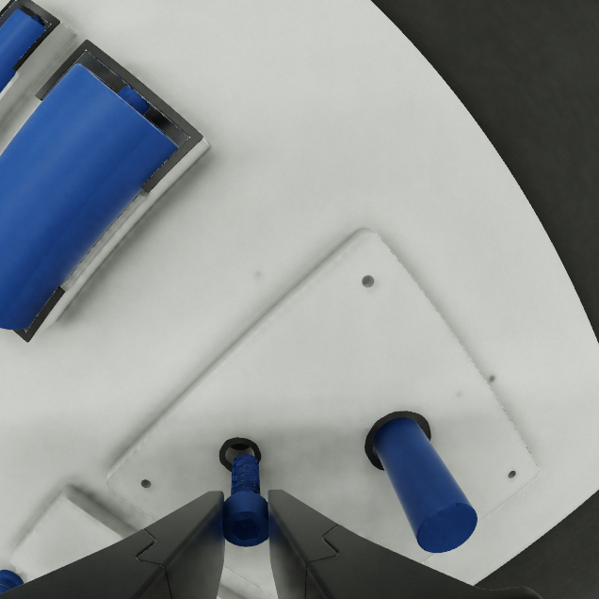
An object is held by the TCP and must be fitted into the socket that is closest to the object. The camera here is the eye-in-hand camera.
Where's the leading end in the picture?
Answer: (245, 465)

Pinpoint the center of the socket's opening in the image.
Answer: (240, 455)

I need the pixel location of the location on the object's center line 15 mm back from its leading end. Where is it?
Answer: (245, 496)

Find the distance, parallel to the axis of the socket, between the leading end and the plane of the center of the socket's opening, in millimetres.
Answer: 2.0 mm

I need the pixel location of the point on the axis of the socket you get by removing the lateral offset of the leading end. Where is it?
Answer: (240, 459)

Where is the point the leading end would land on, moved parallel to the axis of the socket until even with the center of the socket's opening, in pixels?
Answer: (245, 461)

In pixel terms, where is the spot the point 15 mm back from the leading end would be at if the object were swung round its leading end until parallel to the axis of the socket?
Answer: (245, 495)

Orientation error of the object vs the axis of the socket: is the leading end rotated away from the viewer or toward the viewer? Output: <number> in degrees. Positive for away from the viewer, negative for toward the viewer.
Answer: -1

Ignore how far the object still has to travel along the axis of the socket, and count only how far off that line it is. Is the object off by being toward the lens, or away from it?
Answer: Away from the lens, 2.0 mm.

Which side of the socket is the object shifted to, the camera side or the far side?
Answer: The far side, 2.0 mm.

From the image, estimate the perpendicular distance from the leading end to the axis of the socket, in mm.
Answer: 2.6 mm
